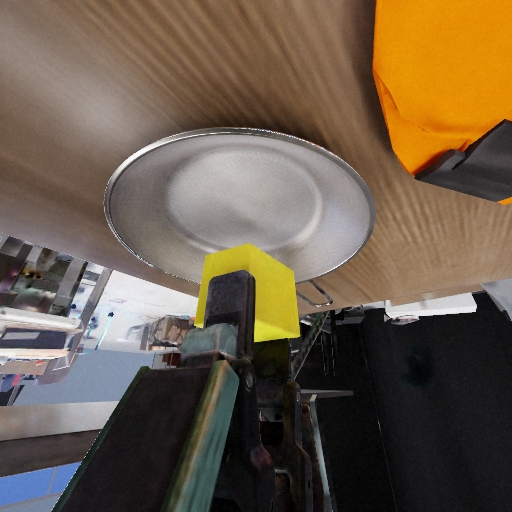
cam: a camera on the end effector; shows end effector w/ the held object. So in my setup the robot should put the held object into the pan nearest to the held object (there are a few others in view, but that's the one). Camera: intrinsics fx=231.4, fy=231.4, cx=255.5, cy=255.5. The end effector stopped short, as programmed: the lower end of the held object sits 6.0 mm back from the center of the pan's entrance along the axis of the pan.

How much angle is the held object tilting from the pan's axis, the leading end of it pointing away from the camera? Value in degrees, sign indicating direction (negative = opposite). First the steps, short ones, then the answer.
If it were straight, the held object would be seen about 63° from end-on
It's seen about 56° from end-on
Its back end leans 63 - 56 = 7° closer to the camera, so its leading end points farther from the camera
Answer: 7

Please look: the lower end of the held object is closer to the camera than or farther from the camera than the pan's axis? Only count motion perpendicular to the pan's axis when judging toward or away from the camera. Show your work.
Leading end at (251, 263), pan at (242, 244)
Gap along the axis ≈ 6.0 mm
Pushed straight in, it lands at (251, 254)
Its miss has a component of 9.5 px farther from the camera
Scale that way ≈ 0.87 px/mm
Offset = 9.5 / 0.87 = 10.9 mm
Answer: Farther

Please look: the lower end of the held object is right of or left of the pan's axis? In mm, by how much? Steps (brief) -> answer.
Leading end at (251, 263), pan at (242, 244)
Gap along the axis ≈ 6.0 mm
Pushed straight in, it lands at (251, 254)
Its miss has a component of 9.6 px right
Scale that way ≈ 1.72 px/mm
Offset = 9.6 / 1.72 = 5.6 mm
Answer: Right, 5.6 mm
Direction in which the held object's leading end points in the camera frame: [0.01, -0.81, 0.58]
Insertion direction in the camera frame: [0.01, -0.87, 0.49]
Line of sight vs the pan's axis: 58°
